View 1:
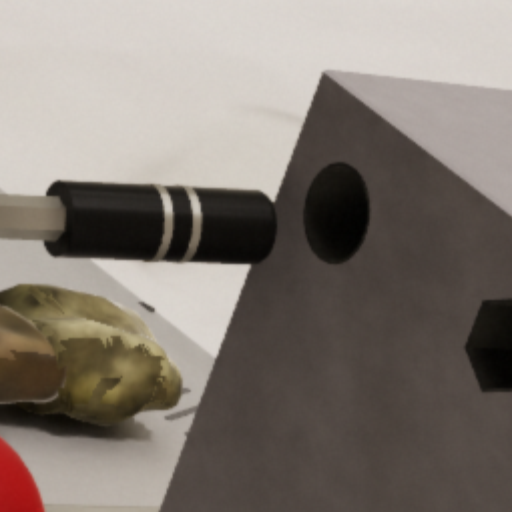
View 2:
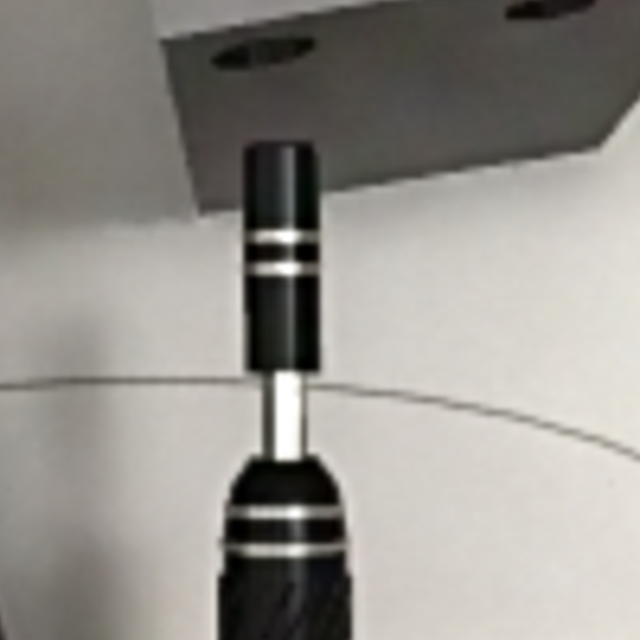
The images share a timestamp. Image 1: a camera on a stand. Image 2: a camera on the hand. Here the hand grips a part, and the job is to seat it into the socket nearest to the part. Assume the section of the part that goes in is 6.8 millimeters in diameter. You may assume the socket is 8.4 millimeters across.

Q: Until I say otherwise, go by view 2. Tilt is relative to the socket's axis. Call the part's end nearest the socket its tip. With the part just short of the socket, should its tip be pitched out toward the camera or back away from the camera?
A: Back away from the camera

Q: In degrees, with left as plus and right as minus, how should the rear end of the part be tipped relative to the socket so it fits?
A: -10°

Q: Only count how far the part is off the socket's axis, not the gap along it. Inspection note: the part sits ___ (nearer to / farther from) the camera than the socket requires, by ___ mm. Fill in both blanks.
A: Farther from, 2 mm

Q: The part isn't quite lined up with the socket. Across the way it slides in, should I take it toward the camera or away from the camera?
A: toward
